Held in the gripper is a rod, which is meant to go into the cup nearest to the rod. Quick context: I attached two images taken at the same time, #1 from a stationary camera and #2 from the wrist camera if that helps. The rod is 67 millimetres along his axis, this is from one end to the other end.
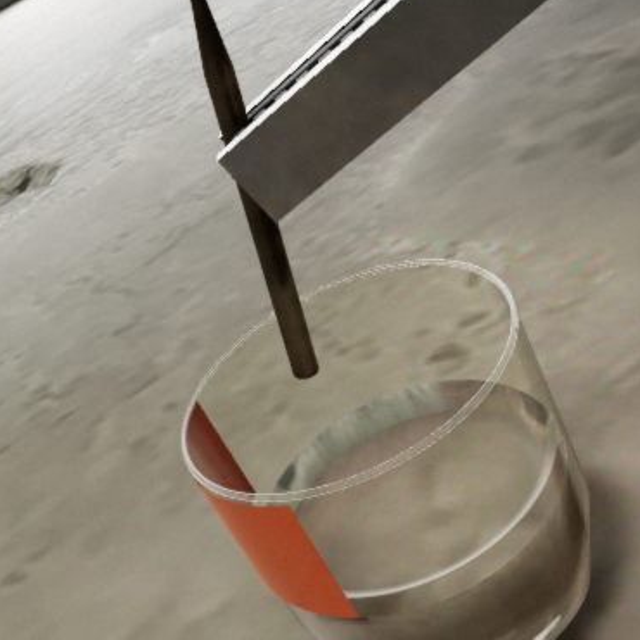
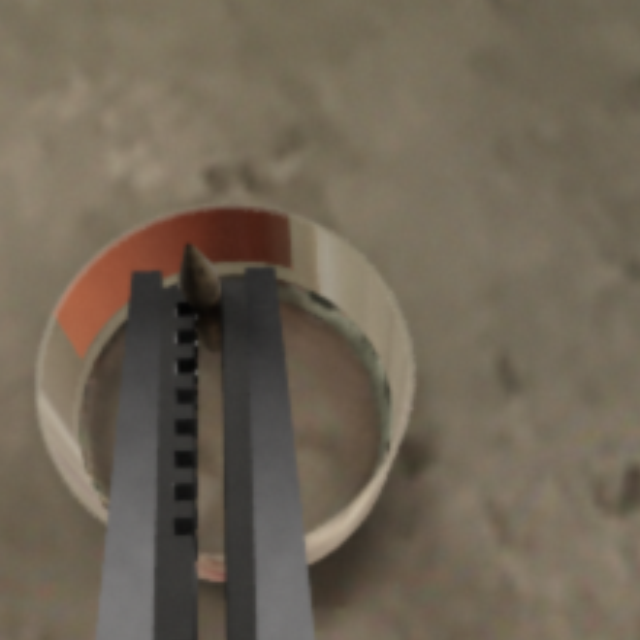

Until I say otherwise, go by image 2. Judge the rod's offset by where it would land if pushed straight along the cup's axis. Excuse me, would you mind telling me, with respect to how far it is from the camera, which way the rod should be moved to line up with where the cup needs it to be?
Nearer the camera
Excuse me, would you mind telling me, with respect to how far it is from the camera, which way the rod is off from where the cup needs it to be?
Too far from the camera
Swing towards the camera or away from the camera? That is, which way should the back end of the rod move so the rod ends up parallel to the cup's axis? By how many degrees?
away, 12°
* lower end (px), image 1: (306, 373)
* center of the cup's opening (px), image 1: (337, 365)
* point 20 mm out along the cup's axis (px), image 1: (283, 267)
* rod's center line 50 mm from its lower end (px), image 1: (220, 77)
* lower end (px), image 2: (216, 339)
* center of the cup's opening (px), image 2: (222, 372)
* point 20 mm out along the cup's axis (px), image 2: (210, 328)
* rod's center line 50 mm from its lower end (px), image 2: (199, 279)
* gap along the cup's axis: 1 mm
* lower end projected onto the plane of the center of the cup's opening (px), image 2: (217, 342)
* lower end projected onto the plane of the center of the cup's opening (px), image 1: (310, 379)
